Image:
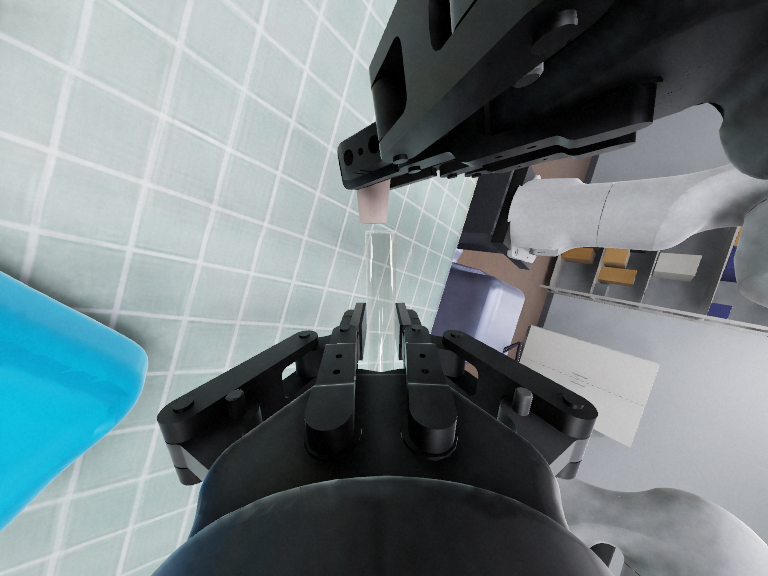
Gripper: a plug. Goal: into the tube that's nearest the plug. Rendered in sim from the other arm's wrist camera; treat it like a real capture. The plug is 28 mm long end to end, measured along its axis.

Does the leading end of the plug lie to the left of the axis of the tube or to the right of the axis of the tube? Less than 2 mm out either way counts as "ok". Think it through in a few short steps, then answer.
Leading end at (373, 223), tube at (381, 231)
Gap along the axis ≈ 4.5 mm
Pushed straight in, it lands at (373, 231)
Its miss has a component of 8.0 px left
Scale that way ≈ 1.7 px/mm
Offset = 8.0 / 1.7 = 4.7 mm
=> left
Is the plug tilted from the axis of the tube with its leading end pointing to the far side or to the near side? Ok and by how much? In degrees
0°
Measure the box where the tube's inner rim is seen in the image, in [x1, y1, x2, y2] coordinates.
[367, 230, 395, 231]
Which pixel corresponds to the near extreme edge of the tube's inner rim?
(381, 231)
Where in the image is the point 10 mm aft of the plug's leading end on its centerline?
(373, 204)
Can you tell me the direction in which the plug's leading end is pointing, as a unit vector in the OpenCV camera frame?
[-0.01, 0.96, 0.29]
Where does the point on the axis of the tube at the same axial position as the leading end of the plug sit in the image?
(381, 223)
